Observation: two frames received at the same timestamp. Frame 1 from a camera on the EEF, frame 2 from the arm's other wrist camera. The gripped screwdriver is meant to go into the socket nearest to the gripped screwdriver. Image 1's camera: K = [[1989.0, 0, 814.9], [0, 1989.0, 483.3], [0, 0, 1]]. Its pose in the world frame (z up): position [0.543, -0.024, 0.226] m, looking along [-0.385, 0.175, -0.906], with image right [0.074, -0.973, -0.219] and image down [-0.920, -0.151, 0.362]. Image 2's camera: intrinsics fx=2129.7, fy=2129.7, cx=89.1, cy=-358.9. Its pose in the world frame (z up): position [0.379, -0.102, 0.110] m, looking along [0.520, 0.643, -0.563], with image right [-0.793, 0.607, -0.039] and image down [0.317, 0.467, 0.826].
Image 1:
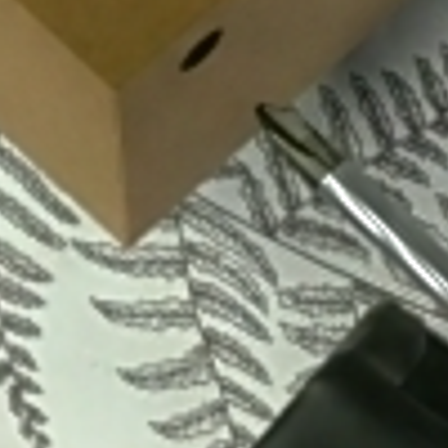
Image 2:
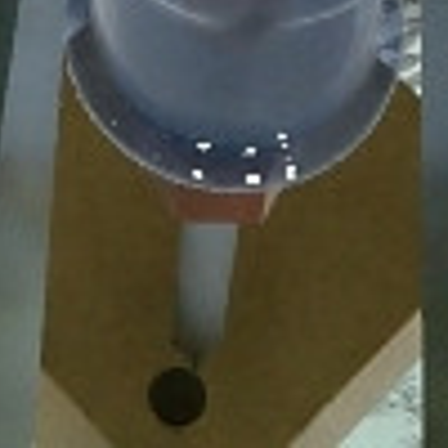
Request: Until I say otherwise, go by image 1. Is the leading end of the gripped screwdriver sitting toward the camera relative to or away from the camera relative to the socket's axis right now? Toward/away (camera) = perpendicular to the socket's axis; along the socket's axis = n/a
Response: away

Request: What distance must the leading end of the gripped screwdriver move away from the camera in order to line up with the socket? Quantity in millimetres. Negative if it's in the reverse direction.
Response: -2.5
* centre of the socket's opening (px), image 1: (201, 50)
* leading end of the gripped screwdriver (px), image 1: (257, 105)
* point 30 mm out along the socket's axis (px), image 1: (437, 270)
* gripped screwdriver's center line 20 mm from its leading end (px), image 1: (411, 249)
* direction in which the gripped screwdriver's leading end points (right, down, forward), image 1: [-0.73, -0.68, -0.06]
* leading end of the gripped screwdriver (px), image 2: (194, 356)
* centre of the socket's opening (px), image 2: (177, 396)
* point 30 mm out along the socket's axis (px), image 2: (191, 302)
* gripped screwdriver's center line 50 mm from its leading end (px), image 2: (213, 188)
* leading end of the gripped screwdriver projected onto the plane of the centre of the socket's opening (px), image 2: (191, 375)
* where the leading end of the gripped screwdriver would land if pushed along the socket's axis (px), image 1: (205, 56)

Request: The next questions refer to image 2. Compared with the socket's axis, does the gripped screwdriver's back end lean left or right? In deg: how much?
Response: left, 1°

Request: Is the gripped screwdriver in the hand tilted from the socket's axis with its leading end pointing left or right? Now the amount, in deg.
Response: right, 1°

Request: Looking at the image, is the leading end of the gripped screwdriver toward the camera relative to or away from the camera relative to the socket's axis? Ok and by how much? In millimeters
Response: away, 2.3 mm

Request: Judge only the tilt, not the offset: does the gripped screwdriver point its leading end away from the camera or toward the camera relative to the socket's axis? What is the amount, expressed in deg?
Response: away, 2°
